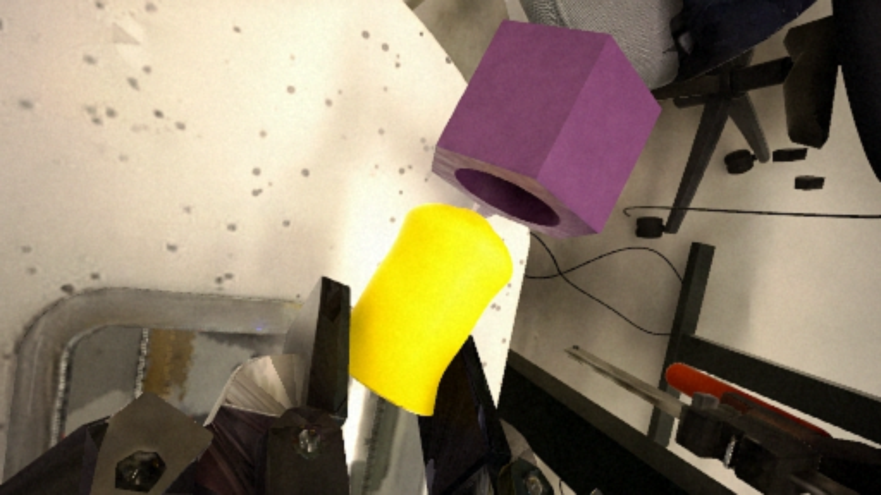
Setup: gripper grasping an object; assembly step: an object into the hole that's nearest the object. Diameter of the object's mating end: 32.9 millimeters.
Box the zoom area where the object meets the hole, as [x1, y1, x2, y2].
[180, 55, 620, 495]
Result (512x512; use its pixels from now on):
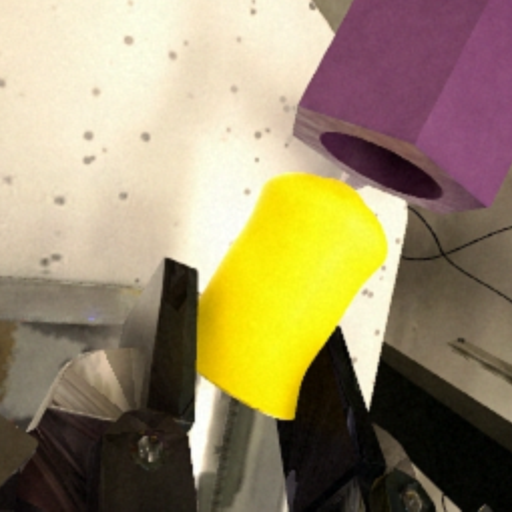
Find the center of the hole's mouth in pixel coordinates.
(379, 167)
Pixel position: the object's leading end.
(345, 188)
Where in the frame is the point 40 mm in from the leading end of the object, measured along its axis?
(251, 335)
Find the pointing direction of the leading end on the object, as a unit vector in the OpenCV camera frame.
[0.53, -0.82, 0.19]
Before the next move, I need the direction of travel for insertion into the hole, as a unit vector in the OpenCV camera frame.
[0.46, -0.88, 0.07]
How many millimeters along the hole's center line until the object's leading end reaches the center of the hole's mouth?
10.9 mm
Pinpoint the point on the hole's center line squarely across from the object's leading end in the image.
(360, 204)
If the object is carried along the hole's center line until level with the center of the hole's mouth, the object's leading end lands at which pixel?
(366, 148)
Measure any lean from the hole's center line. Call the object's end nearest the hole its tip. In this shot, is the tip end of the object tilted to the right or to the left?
It's tilted to the right.
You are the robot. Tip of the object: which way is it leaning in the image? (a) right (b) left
a
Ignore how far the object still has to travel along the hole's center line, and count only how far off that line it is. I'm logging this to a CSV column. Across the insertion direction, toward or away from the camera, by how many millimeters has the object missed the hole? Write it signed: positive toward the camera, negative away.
10.7
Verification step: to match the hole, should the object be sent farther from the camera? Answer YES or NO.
YES
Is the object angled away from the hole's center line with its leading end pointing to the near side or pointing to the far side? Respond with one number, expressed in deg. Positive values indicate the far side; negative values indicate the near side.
+7
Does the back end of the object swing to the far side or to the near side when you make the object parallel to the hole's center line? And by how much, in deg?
far side, 7 degrees
